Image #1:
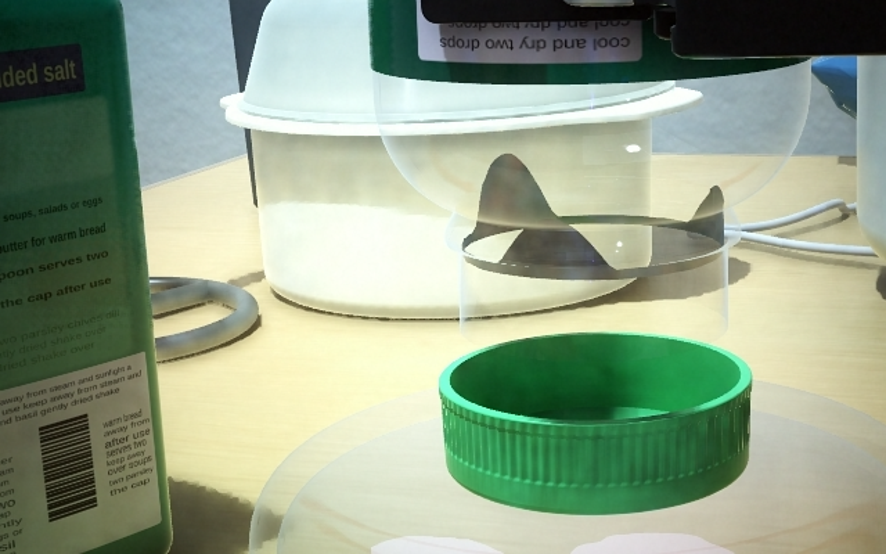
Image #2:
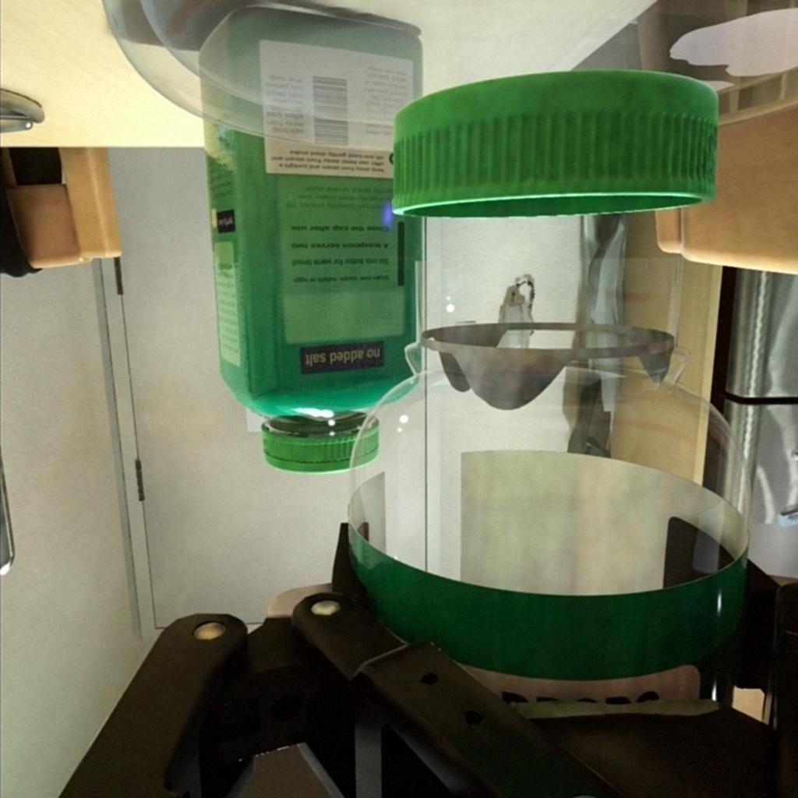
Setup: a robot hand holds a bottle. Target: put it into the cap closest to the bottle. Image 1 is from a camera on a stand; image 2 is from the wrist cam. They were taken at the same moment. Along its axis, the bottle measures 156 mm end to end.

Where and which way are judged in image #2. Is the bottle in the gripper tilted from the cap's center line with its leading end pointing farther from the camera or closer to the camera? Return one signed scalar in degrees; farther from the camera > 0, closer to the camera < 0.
1
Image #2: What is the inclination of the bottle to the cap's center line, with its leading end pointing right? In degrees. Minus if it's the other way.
0
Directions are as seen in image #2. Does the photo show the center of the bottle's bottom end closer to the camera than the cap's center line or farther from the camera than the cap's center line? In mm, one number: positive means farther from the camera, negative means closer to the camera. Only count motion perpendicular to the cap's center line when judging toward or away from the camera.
-0.2
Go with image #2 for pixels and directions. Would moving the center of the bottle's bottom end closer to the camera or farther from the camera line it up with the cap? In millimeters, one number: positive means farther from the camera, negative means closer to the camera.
0.2
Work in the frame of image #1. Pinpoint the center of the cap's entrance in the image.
(593, 376)
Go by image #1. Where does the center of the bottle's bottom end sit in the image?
(593, 324)
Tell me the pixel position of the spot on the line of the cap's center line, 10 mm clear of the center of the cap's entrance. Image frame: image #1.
(592, 325)
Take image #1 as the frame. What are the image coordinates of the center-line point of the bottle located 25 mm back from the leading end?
(591, 195)
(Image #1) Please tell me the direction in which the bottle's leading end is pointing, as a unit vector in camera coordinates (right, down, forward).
[0.04, 0.97, 0.23]
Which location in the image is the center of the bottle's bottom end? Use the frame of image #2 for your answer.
(543, 259)
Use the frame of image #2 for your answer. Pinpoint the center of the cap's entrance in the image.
(545, 205)
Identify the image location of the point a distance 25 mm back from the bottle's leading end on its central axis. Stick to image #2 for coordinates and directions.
(540, 384)
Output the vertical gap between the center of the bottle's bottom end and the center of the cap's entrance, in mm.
10.1
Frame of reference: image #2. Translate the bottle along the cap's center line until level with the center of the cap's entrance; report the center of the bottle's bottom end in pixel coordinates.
(545, 205)
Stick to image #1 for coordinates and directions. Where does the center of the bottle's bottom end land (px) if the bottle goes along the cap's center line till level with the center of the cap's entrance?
(594, 376)
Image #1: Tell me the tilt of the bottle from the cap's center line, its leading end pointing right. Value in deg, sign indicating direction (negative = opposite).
-1
